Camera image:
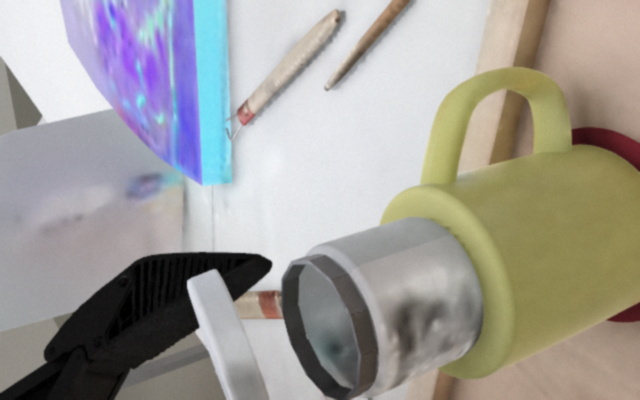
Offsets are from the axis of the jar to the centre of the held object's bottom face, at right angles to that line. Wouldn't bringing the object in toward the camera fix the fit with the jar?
Yes
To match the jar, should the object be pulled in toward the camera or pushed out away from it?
Pulled in
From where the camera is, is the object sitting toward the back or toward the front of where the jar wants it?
back
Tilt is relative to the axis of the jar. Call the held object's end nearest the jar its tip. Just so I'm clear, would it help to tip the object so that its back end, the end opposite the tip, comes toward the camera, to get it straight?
Yes
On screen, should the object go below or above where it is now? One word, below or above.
below
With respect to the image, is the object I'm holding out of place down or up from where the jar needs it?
up
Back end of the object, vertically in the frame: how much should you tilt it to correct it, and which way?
1.6°, up
